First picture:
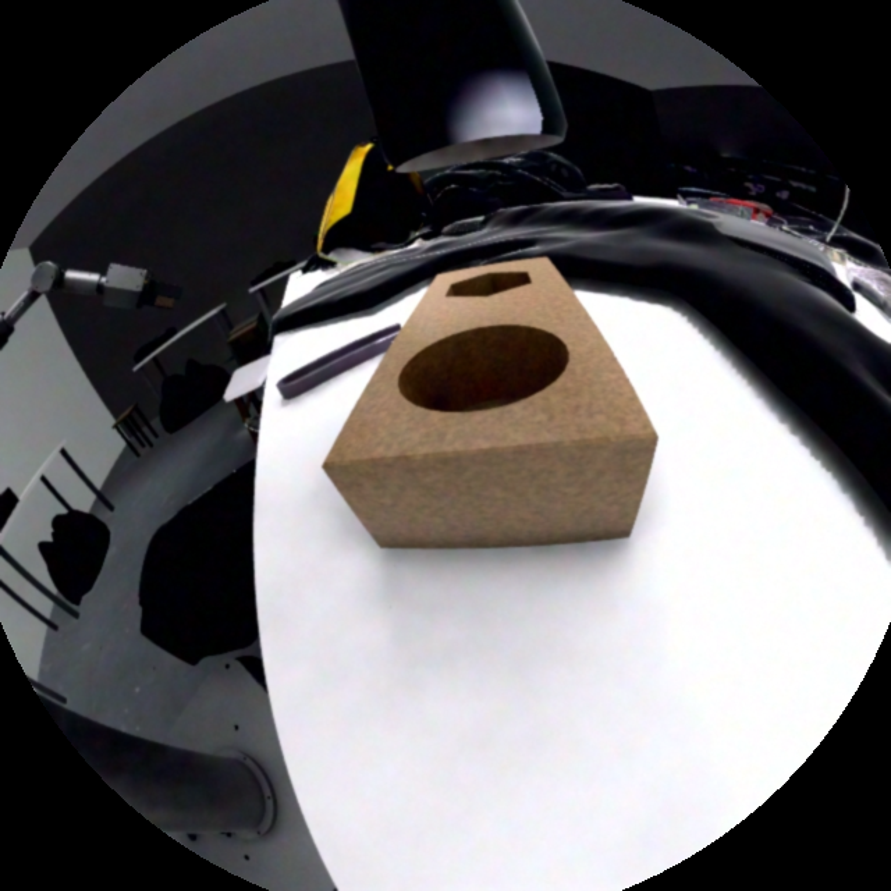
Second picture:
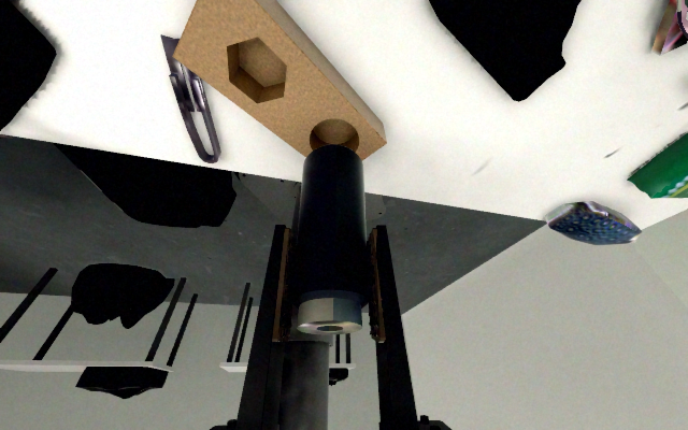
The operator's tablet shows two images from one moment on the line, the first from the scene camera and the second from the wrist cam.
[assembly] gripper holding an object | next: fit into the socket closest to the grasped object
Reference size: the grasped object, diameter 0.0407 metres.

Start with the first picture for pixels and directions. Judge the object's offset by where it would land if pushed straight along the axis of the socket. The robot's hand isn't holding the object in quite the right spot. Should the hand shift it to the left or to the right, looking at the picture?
It should shift it to the left.
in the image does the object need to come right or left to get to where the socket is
left
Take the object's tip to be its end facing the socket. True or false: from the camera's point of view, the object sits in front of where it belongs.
False
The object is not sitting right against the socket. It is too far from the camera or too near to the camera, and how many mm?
Too far from the camera, by 9 mm.
